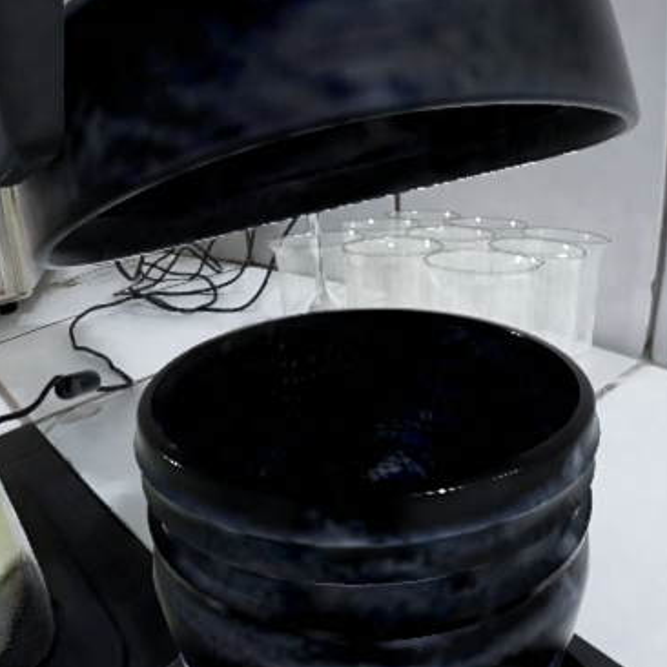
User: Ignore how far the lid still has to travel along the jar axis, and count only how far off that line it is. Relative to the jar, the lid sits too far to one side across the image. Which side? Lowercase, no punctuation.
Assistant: left
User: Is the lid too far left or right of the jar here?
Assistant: left
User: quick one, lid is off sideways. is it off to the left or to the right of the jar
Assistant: to the left
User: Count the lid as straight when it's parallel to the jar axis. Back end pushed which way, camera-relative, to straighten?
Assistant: Toward the camera.
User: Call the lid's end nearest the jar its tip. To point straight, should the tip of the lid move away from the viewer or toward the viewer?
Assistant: away
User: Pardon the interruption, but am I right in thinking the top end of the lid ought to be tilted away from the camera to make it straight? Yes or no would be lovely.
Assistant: No
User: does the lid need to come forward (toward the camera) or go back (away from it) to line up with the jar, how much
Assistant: back, 2.8 mm
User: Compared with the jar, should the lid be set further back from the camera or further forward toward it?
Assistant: Further back
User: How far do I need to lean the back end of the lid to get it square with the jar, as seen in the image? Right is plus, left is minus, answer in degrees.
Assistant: 11°
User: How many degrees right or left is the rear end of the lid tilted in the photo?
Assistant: 11° left.
